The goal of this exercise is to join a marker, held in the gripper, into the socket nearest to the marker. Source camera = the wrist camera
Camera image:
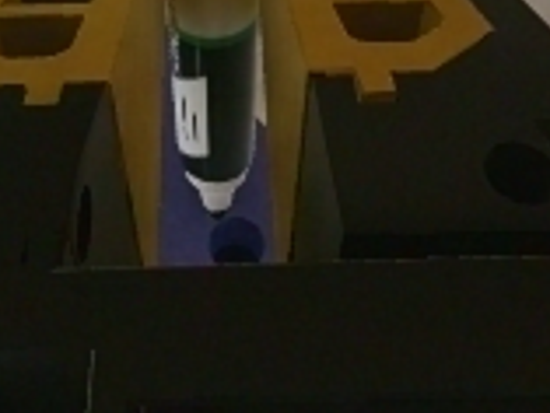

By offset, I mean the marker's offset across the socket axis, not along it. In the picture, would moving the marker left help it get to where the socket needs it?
No
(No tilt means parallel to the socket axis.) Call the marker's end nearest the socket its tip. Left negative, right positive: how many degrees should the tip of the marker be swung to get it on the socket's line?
-2°
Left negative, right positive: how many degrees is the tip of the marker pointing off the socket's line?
2°
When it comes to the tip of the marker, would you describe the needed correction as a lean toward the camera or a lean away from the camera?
Away
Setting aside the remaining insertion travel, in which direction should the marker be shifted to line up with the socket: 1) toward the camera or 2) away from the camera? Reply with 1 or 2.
1
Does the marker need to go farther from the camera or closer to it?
Closer to the camera, by 3.2 mm.
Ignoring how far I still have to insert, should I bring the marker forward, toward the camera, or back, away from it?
I should bring it forward.
